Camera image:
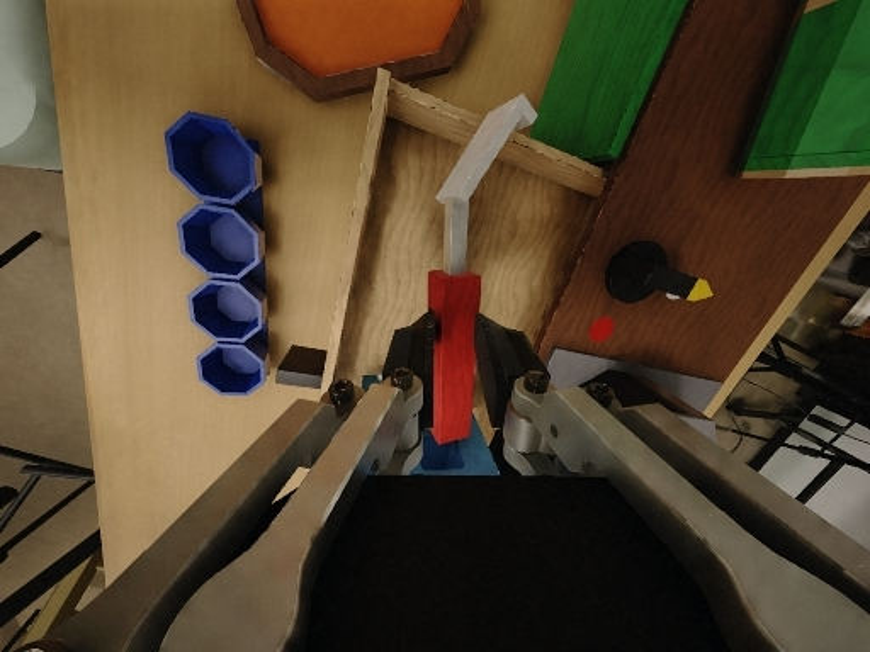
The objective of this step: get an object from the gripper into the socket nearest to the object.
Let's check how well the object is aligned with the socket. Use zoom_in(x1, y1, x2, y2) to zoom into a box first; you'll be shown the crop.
zoom_in(340, 290, 540, 490)
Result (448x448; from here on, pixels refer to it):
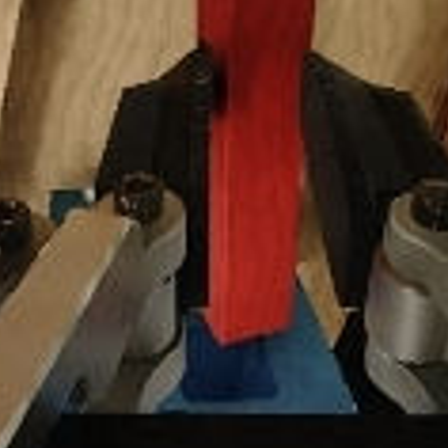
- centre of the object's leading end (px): (241, 313)
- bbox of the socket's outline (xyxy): [171, 325, 281, 403]
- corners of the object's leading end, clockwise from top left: (192, 297), (261, 280), (294, 330), (219, 350)
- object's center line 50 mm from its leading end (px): (249, 117)
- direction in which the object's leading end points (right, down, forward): [-0.01, 0.93, 0.37]
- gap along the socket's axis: 7 mm
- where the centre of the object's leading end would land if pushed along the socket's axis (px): (237, 335)
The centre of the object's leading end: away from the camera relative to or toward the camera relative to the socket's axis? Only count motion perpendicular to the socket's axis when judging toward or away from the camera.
away
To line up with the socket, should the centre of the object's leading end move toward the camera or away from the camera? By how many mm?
toward, 9 mm
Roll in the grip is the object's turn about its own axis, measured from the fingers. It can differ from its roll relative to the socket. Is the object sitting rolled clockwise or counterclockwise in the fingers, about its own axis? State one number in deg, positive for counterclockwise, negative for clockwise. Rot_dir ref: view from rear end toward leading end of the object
21
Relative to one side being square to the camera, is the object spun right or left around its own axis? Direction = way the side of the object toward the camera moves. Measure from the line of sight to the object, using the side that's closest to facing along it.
right
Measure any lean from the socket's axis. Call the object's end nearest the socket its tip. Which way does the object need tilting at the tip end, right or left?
Left
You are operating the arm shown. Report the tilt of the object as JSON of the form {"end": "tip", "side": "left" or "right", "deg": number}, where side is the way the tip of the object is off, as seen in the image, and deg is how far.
{"end": "tip", "side": "right", "deg": 6}
